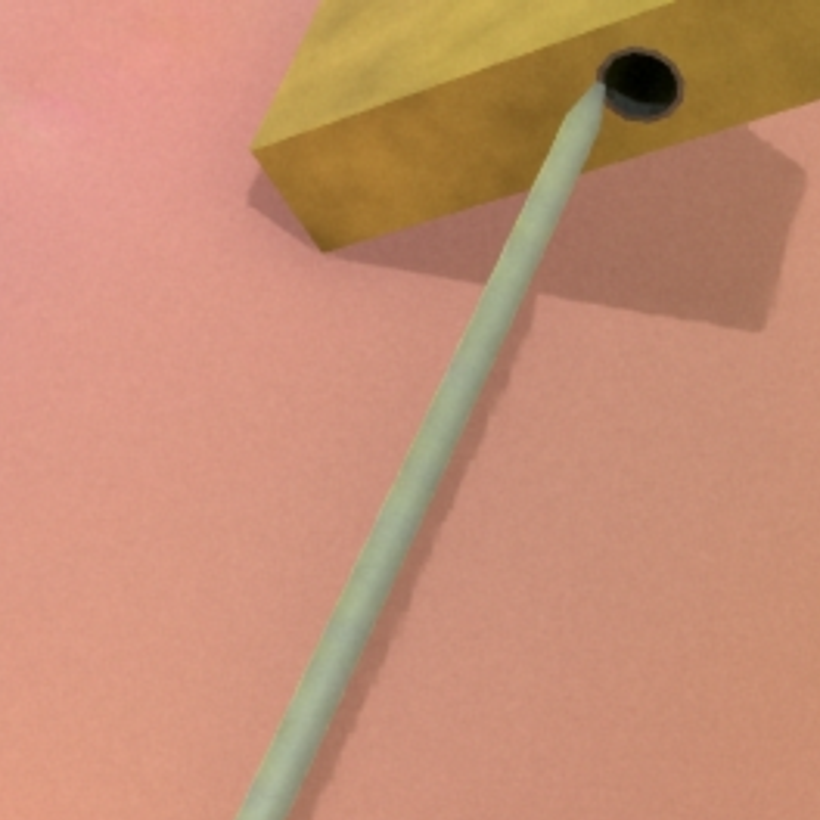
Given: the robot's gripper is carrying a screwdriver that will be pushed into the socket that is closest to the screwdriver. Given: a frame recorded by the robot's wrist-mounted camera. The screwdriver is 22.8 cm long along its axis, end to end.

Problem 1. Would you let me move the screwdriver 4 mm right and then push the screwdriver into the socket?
No. Swing the screwdriver's tail end 3 deg right, pivoting on its leading end. Then make that move, and guide it straight in.
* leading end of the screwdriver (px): (599, 87)
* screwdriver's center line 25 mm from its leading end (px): (539, 216)
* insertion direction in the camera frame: [0.31, -0.78, 0.54]
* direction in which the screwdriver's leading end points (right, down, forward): [0.36, -0.75, 0.56]
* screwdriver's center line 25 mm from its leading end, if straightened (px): (548, 225)
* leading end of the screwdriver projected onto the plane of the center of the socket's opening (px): (605, 69)
